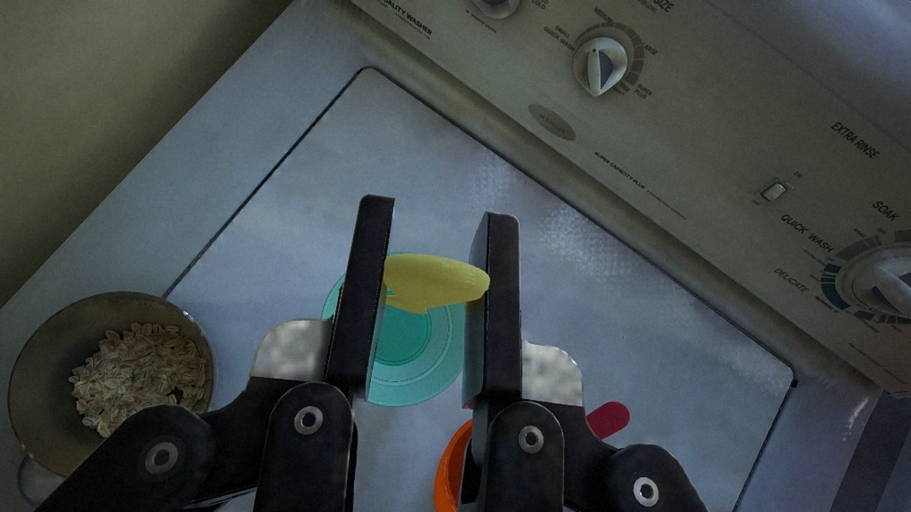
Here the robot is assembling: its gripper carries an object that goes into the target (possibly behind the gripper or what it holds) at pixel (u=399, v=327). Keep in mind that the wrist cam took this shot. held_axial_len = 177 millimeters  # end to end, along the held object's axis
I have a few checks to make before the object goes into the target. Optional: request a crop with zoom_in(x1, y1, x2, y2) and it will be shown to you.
zoom_in(240, 182, 570, 512)
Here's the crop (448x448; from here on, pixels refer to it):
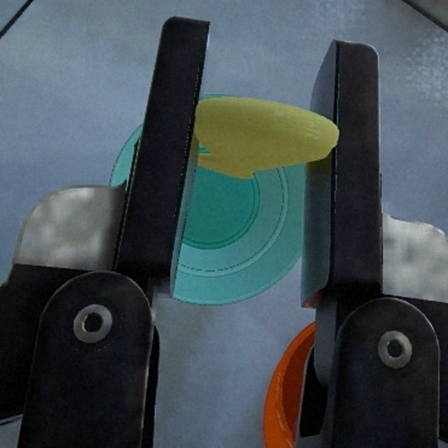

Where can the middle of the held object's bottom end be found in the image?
(237, 176)

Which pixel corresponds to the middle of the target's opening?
(215, 197)

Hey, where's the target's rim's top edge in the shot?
(217, 97)

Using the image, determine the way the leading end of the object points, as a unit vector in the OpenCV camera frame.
[-0.13, 0.16, 0.98]

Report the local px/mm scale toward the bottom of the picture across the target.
2.5

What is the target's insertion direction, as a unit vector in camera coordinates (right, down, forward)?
[-0.15, 0.16, 0.98]

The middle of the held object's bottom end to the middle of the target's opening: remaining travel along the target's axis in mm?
Can't tell exactly from nearly end-on: about 0 to 21 mm. A look from the side would settle it.

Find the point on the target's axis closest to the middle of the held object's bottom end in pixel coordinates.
(216, 197)

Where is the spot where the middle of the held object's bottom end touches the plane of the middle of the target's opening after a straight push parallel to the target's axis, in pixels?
(236, 177)

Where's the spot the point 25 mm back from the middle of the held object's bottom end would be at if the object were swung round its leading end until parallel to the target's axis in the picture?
(241, 174)

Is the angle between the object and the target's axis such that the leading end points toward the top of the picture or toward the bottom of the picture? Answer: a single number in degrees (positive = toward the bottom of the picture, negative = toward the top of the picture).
0

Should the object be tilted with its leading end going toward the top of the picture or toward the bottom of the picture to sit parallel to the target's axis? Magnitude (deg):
0°

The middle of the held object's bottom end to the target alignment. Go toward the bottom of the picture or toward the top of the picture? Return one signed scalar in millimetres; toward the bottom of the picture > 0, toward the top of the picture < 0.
8

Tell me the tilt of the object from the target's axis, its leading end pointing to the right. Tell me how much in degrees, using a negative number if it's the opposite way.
1

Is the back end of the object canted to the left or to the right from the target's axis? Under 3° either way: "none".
none

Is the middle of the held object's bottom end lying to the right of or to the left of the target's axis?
right

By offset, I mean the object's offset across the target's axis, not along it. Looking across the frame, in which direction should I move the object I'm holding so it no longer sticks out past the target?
To the left.
